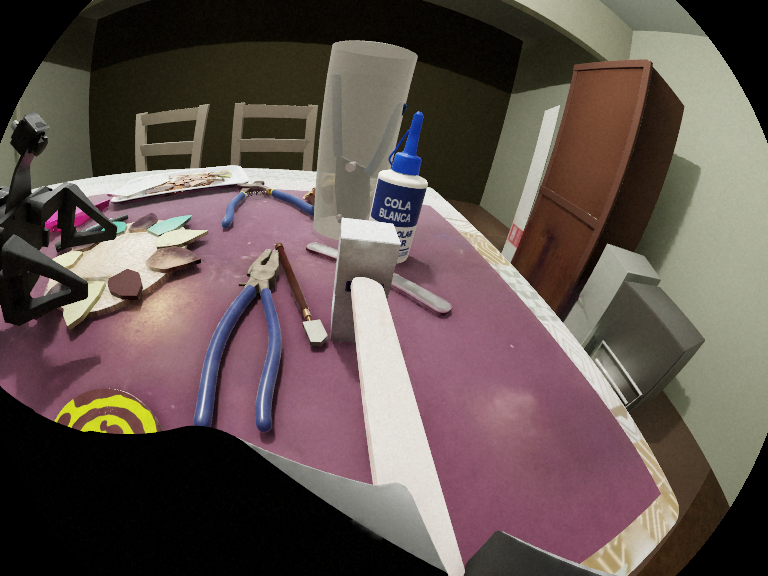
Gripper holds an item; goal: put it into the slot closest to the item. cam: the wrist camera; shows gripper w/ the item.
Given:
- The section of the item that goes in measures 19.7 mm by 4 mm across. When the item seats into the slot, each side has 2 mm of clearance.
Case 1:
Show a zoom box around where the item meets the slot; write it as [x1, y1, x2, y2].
[280, 220, 430, 370]
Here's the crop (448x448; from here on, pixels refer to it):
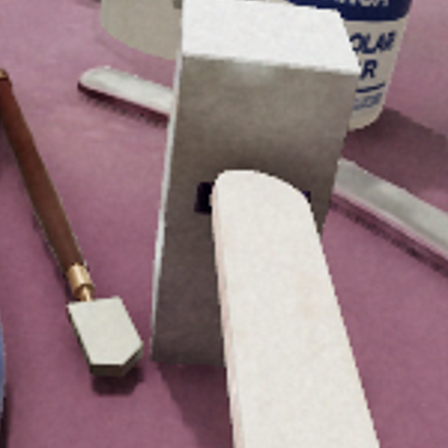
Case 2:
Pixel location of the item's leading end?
(256, 180)
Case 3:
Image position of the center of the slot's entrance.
(252, 202)
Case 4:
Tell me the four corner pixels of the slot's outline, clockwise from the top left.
(202, 183), (307, 192), (301, 220), (198, 212)
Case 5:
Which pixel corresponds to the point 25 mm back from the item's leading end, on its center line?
(268, 244)
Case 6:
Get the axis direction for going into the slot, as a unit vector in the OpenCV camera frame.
[-0.12, -0.58, 0.81]
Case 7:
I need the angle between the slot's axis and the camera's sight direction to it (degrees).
36
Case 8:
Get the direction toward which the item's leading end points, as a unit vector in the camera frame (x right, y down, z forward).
[-0.14, -0.49, 0.86]
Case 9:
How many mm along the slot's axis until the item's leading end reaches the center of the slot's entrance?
9 mm
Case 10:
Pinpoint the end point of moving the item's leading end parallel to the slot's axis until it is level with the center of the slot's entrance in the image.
(253, 156)
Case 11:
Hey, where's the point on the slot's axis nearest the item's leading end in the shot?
(255, 227)
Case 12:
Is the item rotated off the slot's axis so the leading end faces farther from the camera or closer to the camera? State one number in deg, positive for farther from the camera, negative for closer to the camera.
6
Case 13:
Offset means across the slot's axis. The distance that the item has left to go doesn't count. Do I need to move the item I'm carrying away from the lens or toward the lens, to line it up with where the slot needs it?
I need to move it away from the lens.
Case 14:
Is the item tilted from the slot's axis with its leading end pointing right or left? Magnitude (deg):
2° left
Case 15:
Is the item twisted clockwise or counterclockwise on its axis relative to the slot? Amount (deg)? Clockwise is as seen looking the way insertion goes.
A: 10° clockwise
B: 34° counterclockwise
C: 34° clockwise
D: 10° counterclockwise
A
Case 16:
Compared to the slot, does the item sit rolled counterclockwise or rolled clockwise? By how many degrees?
10° clockwise
